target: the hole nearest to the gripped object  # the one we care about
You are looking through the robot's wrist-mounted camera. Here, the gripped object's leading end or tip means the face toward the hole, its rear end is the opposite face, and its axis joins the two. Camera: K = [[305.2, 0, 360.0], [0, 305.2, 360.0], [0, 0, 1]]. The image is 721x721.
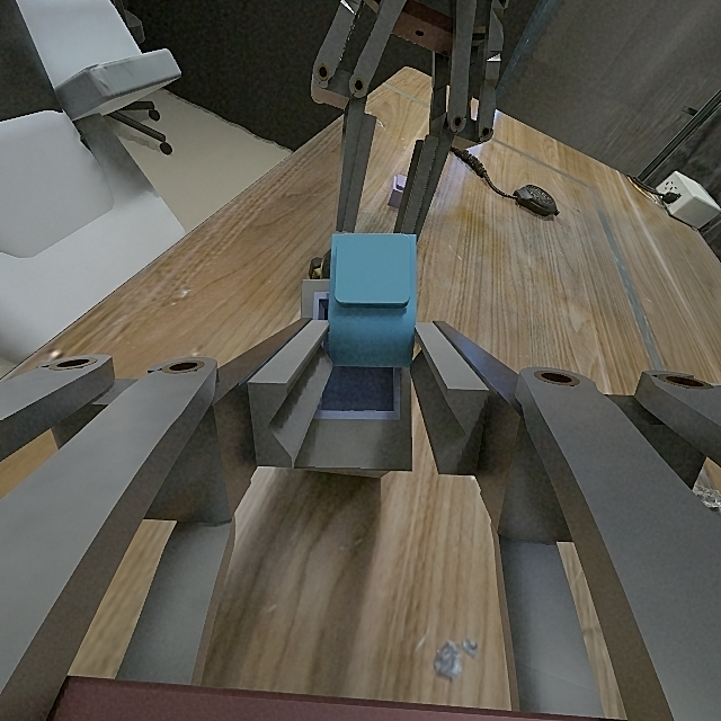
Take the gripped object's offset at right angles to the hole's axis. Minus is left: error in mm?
8 mm
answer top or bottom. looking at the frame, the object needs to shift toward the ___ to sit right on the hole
bottom
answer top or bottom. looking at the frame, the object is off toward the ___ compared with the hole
top
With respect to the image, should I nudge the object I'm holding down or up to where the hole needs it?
down
